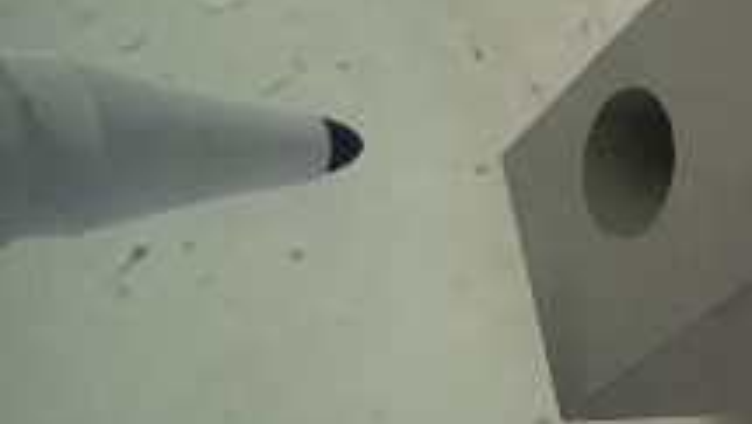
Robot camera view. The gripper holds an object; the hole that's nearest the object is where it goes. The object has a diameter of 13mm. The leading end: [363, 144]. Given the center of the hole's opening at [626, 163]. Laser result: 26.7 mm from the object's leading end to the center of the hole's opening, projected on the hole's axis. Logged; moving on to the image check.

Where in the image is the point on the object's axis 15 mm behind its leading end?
[175, 146]
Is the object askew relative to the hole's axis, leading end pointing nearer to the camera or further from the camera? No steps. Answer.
Further
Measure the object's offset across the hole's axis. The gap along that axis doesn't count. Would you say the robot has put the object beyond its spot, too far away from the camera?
No
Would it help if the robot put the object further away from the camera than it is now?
Yes
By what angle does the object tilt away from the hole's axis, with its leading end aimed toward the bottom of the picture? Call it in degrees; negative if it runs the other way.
-7
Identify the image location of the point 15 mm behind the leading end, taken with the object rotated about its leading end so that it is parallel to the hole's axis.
[151, 115]
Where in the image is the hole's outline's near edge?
[673, 170]
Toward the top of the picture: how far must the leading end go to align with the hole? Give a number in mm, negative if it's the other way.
1.7
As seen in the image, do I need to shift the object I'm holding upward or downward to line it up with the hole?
upward
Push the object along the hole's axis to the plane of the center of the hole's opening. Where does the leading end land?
[636, 182]
